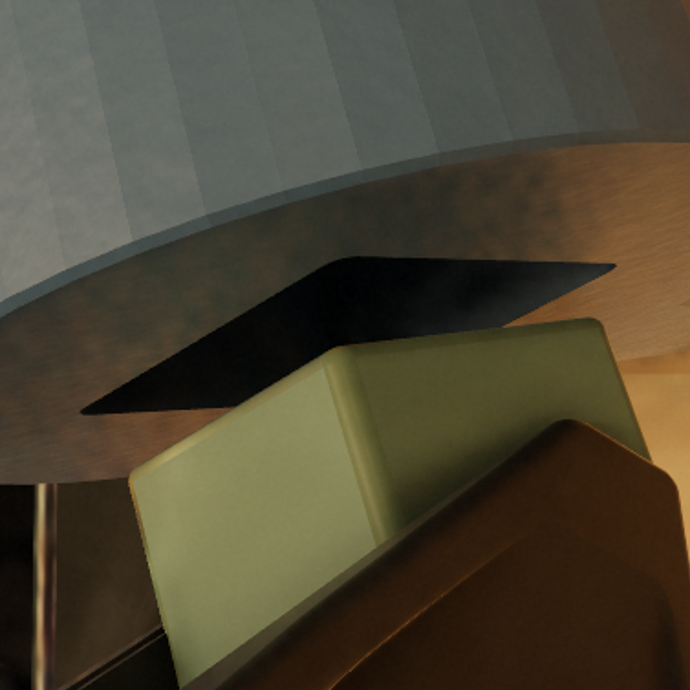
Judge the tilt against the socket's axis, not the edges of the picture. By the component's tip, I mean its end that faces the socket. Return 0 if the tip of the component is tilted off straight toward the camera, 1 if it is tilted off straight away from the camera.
0
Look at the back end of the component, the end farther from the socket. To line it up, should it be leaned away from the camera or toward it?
Toward it
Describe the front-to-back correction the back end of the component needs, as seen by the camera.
Leaning toward the camera
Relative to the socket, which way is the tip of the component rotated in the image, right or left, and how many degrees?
Left, 2 degrees
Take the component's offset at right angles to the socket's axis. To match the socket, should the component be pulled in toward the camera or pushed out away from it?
Pulled in
